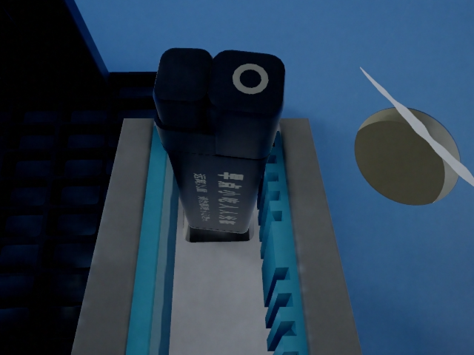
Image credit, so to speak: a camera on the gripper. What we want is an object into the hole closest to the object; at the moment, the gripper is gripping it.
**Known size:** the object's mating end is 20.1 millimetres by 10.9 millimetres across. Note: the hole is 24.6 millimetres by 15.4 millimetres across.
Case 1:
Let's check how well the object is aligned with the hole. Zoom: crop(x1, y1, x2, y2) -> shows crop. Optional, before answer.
crop(130, 90, 310, 270)
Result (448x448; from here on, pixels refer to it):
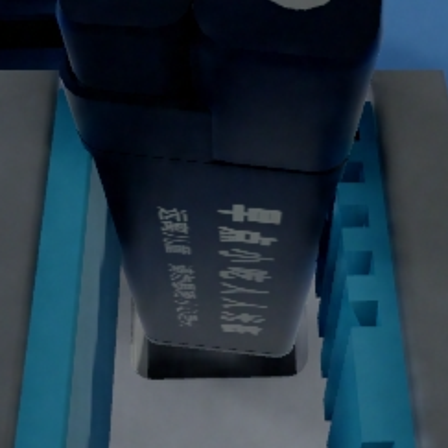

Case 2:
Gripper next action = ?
Roll the object 7° counterclockwise, as seen from its tail end. Then guide it straight in.

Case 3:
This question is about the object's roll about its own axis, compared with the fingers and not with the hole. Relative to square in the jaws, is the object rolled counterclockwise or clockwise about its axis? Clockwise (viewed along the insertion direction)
Clockwise

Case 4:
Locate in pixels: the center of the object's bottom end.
(221, 312)

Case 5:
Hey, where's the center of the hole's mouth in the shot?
(219, 323)

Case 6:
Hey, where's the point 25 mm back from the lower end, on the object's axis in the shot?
(221, 253)

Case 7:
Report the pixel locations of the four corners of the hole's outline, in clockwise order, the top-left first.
(132, 272), (305, 269), (309, 376), (129, 380)

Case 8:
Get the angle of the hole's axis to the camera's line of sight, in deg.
14

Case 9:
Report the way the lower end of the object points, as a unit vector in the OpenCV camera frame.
[-0.04, 0.35, 0.94]

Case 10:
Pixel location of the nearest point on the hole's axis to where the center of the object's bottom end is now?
(218, 313)

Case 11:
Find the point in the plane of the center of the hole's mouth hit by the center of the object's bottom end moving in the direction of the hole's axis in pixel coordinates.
(222, 322)

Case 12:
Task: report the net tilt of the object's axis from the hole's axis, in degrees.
1

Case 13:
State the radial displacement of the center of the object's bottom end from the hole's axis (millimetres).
0
